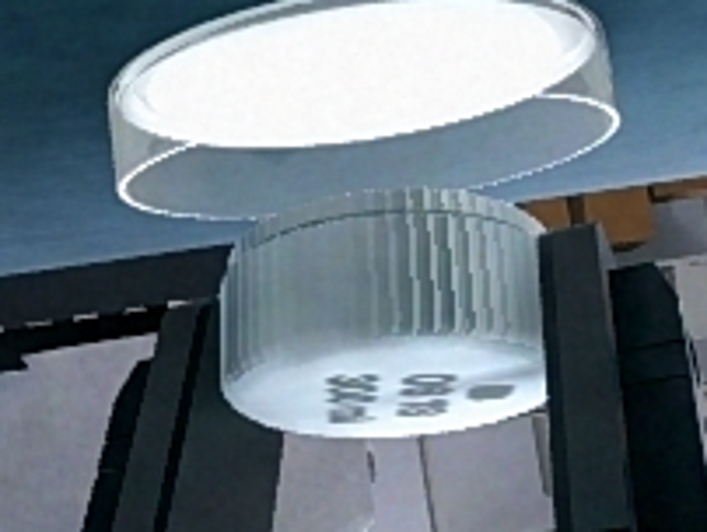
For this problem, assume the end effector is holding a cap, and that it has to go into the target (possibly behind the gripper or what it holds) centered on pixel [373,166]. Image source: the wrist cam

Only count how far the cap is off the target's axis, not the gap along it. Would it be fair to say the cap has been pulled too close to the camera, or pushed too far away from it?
pushed

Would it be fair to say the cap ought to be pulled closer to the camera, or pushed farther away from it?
pulled

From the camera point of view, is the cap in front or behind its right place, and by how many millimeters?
Behind, 3.4 mm

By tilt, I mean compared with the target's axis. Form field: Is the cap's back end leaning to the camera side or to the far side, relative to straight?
The back end leans 16° to the camera side.

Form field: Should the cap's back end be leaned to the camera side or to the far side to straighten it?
The back end should be leaned 16° to the far side.

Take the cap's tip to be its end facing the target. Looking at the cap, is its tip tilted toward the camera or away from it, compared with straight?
away

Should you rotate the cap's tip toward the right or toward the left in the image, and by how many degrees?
Toward the left, 4°
